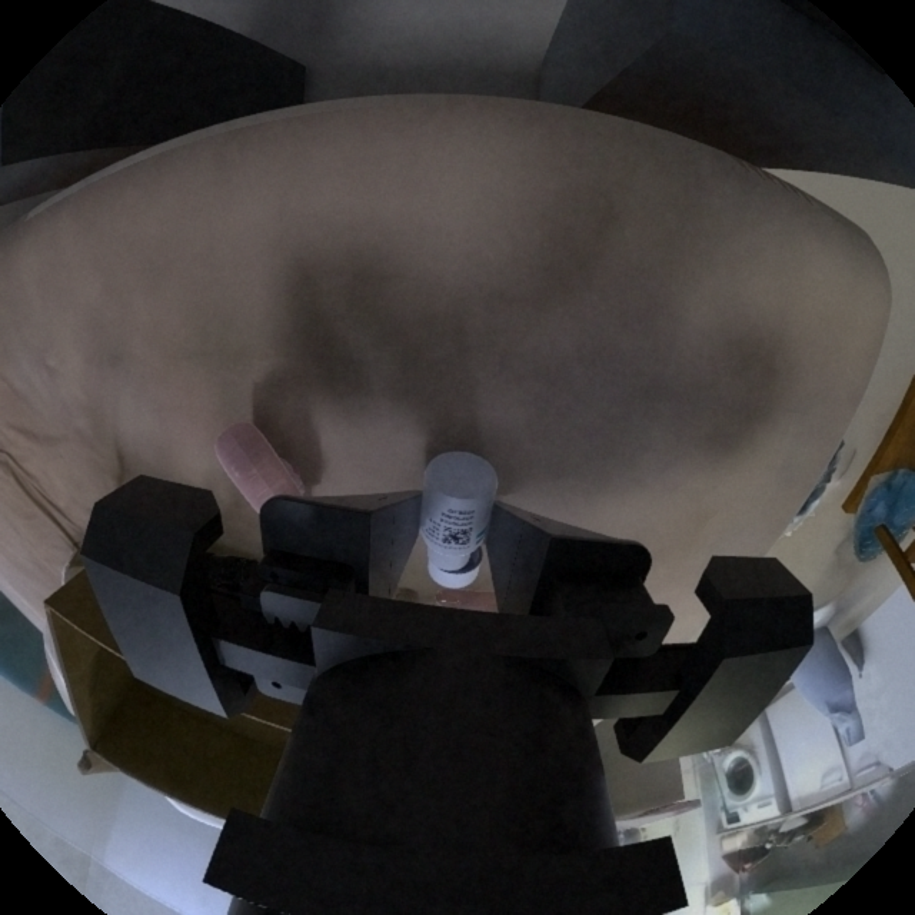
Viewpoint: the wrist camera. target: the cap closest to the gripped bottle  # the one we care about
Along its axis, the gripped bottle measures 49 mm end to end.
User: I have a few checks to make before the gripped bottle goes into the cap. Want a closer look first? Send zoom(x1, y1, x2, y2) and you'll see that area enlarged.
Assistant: zoom(360, 430, 530, 600)
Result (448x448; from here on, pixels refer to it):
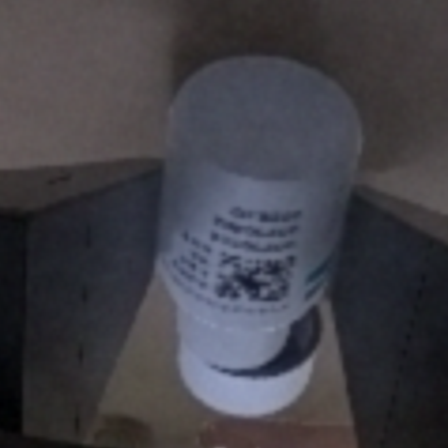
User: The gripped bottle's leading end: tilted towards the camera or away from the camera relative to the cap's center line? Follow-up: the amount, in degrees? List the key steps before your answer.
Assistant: Leading end at (232, 323)
30 mm back along its center line: (252, 203)
If it were straight, that would be at (249, 199)
The difference has a component of 3.3 px towards the camera
At about 4.74 px/mm, that's 3.3 / 4.74 = 0.7 mm
Its back end leans asin(0.7 / 30) = 1° that way, so its leading end points away from the camera
Answer: away, 1 deg
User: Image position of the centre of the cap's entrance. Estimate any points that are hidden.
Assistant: (251, 320)
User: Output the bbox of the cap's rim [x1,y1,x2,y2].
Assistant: [189, 273, 312, 370]
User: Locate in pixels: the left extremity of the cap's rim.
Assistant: (189, 311)
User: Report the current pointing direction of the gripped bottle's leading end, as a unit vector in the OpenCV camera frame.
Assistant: [-0.12, 0.77, 0.63]
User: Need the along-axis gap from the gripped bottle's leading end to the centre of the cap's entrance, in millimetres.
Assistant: 1.0 mm
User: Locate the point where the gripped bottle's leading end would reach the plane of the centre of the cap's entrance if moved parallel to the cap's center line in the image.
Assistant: (232, 327)
